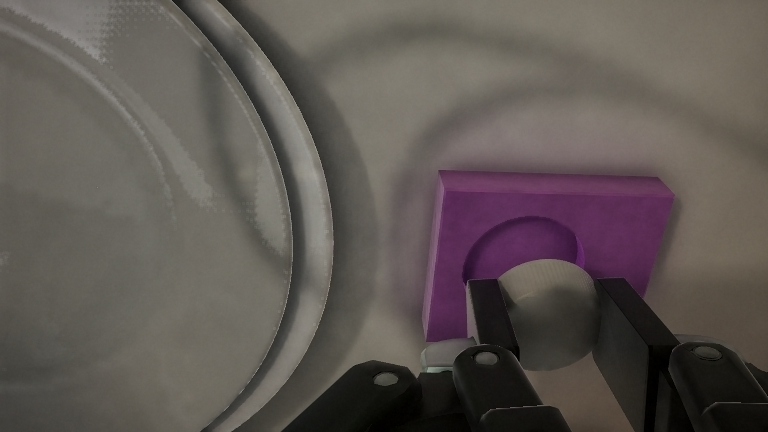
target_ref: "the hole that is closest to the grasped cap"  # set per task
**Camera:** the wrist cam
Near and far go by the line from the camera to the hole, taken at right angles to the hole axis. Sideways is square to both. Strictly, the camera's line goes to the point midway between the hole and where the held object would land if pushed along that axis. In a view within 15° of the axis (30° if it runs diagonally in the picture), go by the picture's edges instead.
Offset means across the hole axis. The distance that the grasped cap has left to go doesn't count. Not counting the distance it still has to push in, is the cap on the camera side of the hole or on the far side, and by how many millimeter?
On the camera side, 2.0 mm.

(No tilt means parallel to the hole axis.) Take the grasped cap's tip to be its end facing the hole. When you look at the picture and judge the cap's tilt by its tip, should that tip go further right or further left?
The tip should go further left.

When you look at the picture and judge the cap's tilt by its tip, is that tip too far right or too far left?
The tip is too far right.

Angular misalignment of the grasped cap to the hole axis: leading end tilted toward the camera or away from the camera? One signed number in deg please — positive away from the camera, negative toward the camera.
-3
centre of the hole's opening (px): (523, 270)
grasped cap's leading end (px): (539, 305)
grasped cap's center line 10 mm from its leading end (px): (549, 332)
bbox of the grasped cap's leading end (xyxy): [481, 258, 596, 347]
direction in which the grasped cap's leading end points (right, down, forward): [-0.04, -0.53, 0.84]
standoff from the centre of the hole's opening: 18.6 mm
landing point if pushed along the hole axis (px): (521, 264)
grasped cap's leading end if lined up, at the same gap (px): (541, 310)
